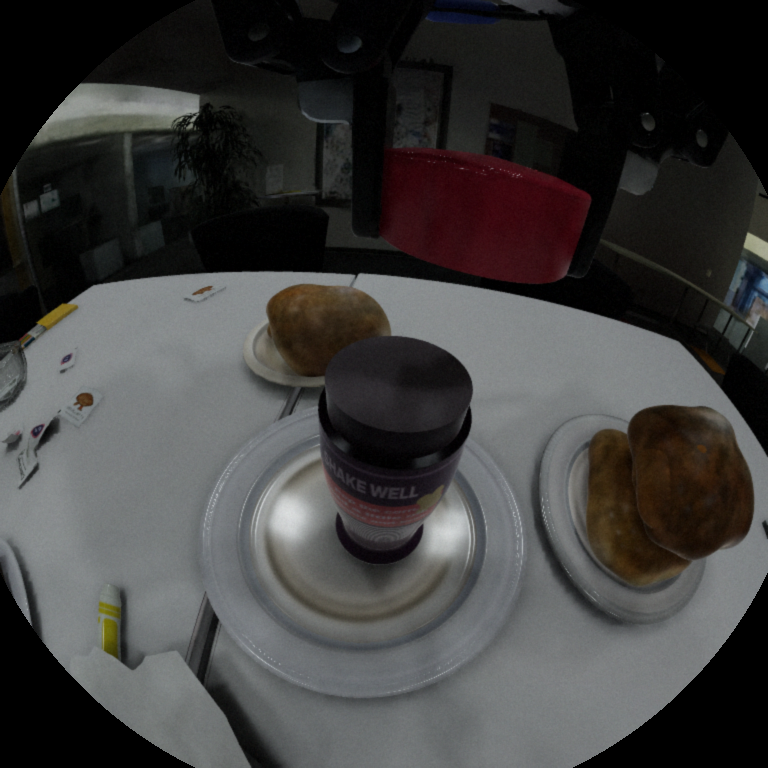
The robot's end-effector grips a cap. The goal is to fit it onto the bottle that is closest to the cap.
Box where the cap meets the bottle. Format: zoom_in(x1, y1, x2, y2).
zoom_in(220, 110, 650, 540)
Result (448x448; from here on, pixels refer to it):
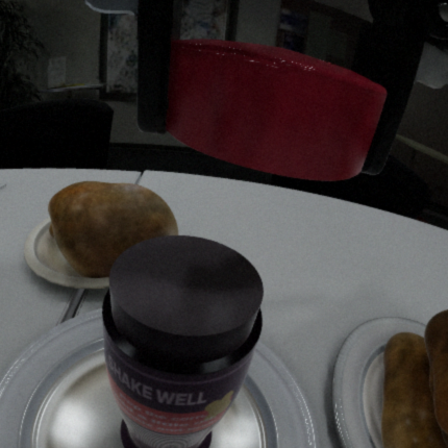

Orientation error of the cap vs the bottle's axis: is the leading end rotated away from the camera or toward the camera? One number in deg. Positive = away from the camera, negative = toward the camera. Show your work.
Leading end at (265, 132)
20 mm back along its center line: (279, 55)
If it were straight, that would be at (277, 54)
The difference has a component of 1.3 px toward the camera
At about 0.51 px/mm, that's 1.3 / 0.51 = 2.5 mm
Its back end leans asin(2.5 / 20) = 7° that way, so its leading end points away from the camera
Final answer: 7

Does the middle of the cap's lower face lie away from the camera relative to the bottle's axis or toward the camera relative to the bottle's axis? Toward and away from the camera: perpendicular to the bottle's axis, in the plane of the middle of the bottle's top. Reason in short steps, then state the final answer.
Leading end at (265, 132), bottle at (187, 275)
Gap along the axis ≈ 38.3 mm
Pushed straight on, it lands at (239, 258)
Its miss has a component of 27.1 px away from the camera
Scale that way ≈ 2.05 px/mm
Offset = 27.1 / 2.05 = 13.2 mm
Final answer: away
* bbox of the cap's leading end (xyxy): [164, 105, 360, 181]
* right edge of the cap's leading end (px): (357, 157)
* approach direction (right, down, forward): [-0.06, 0.76, 0.65]
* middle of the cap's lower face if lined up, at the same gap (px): (204, 132)
